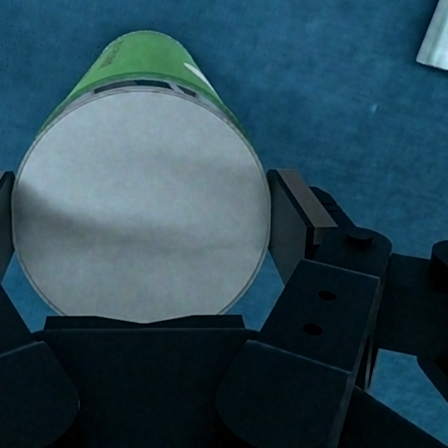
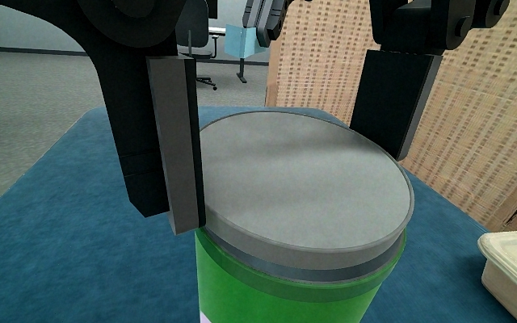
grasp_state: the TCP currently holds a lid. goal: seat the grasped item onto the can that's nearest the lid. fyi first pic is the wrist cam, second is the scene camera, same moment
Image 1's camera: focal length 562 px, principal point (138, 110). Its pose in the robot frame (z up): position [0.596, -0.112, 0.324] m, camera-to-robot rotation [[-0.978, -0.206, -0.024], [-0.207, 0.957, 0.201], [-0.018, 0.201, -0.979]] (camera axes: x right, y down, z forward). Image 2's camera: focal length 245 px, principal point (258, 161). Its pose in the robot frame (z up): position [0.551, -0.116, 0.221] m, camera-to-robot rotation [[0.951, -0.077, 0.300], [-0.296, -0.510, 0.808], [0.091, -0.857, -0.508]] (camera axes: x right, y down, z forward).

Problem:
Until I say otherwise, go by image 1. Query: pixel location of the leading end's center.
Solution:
(140, 211)
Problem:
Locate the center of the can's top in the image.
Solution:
(141, 192)
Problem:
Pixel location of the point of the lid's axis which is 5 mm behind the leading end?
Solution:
(140, 216)
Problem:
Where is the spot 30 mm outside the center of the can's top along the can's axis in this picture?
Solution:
(140, 236)
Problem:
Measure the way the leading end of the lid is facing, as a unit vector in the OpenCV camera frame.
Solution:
[0.00, -0.12, 0.99]
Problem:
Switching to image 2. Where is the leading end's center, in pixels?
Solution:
(292, 172)
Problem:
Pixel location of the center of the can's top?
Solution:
(295, 190)
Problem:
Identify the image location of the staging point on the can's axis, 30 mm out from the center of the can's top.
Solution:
(314, 102)
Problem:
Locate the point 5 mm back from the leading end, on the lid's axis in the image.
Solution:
(295, 160)
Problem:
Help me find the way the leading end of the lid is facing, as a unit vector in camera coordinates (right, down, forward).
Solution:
[-0.11, 0.81, 0.57]
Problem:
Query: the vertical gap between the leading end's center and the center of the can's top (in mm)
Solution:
5.1 mm
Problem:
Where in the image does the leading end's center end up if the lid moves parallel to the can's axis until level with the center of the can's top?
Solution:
(289, 184)
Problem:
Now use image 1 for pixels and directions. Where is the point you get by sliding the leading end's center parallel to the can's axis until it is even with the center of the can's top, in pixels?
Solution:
(141, 204)
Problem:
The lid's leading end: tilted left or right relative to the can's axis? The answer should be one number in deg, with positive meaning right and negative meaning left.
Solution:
-1
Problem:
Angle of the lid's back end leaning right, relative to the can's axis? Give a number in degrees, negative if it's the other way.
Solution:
1
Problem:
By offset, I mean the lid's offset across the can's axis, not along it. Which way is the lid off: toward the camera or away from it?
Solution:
Away from the camera, 3.7 mm.
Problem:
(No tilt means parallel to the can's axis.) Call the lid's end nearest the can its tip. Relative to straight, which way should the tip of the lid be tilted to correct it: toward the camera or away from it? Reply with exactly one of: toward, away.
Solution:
toward
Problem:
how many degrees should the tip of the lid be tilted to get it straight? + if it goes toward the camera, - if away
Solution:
+5°
